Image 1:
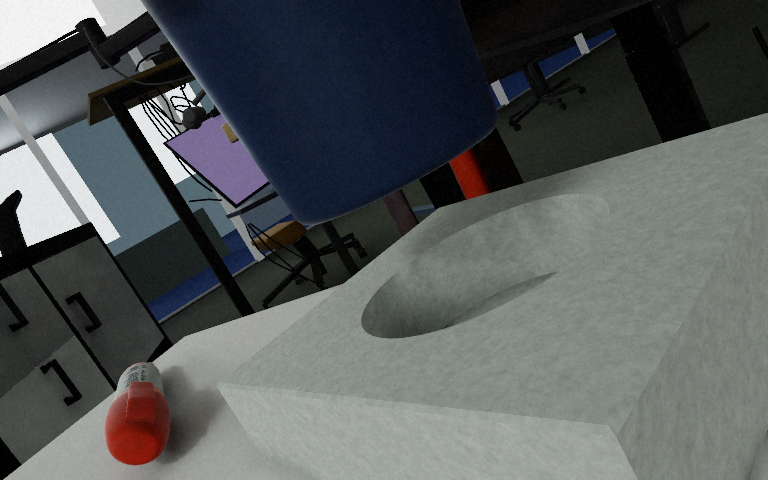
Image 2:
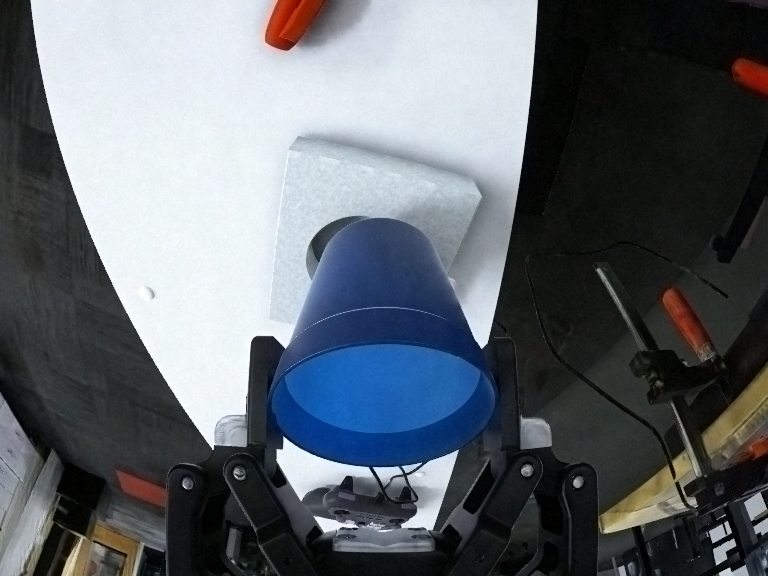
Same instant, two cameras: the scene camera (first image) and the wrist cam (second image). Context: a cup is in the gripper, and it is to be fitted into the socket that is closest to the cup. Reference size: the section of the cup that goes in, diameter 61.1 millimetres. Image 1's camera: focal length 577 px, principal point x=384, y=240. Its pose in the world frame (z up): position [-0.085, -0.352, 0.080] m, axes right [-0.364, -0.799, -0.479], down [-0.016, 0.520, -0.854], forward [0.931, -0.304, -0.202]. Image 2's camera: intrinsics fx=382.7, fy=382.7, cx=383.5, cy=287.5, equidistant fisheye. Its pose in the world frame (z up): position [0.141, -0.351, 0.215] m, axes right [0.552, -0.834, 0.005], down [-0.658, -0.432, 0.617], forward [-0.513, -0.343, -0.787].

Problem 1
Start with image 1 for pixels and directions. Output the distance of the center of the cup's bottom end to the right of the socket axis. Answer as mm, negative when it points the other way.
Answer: -6.9

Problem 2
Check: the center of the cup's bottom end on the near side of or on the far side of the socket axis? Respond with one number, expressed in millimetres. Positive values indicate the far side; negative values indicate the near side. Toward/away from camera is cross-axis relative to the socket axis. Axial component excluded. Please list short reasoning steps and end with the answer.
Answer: Image 1: leading end at x=399, y=174, socket at x=476, y=259
Image 2: leading end at x=379, y=267, socket at x=360, y=265
Let g be the gap along the axis, d the offset away from image 1's camera, and s the offset to the right in image 1
s ≈ -6.9 mm
In image 1 it looks 28.2 mm out along the axis: 0.95 g + 0.3 d + 0.01 s = 28.2
In image 2 it looks 9.4 mm across the axis (right is positive): 0.78 d + 0.62 s = 9.4
Solving: g = 24.2 mm, d = 17.5 mm
Final answer: 17.5

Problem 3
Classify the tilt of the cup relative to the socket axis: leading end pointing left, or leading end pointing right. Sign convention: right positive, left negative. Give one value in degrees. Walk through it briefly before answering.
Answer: Leading end at x=399, y=174
30 mm back along its center line: x=343, y=66
If it were straight, that would be at x=341, y=67
The difference has a component of 2.2 px right
At about 4.08 px/mm, that's 2.2 / 4.08 = 0.5 mm
Its rear end leans asin(0.5 / 30) = 1° that way, so its leading end points left
Final answer: -1

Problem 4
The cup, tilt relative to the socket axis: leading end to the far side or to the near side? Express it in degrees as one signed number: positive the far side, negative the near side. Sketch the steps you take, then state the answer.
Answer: If it were straight, the cup would be seen about 83° from end-on
It's seen about 84° from end-on
Its rear end leans 84 - 83 = 1° to the far side, so its leading end points to the near side
Final answer: -1
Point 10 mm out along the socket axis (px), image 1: x=457, y=222
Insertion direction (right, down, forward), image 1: [0.48, 0.85, 0.20]
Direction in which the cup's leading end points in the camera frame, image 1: [0.46, 0.86, 0.20]
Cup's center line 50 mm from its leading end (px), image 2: x=381, y=343
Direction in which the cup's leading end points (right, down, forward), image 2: [-0.02, -0.63, 0.78]
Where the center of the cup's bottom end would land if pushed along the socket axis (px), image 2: x=380, y=241
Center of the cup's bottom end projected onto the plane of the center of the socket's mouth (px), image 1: x=442, y=254
